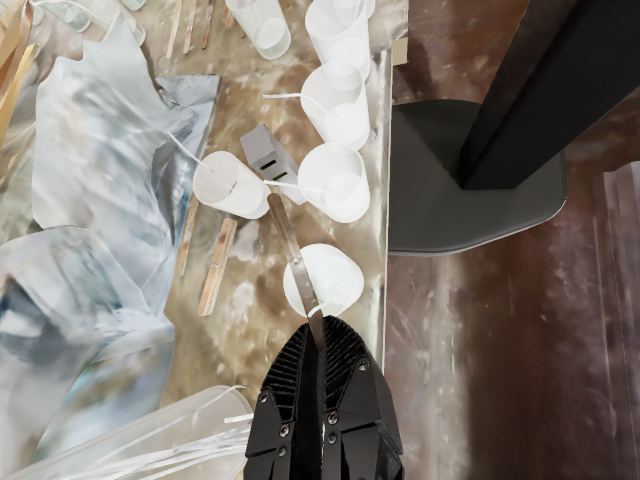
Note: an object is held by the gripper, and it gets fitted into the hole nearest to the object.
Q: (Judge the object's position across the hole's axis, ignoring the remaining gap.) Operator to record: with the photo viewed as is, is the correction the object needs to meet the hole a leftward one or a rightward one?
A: Rightward
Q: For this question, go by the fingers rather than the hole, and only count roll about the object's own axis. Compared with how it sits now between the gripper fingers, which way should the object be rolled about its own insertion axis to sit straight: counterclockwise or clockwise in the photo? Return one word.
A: counterclockwise
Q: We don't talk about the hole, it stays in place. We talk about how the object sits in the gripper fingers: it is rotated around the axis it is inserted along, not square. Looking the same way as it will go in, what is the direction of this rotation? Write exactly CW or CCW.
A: CW
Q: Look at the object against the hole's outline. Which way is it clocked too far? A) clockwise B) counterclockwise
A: A
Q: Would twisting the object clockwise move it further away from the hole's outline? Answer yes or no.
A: Yes
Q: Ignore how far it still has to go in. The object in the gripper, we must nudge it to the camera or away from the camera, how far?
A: To the camera, 4.0 mm.
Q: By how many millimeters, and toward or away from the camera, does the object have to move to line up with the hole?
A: 4.0 mm toward the camera.
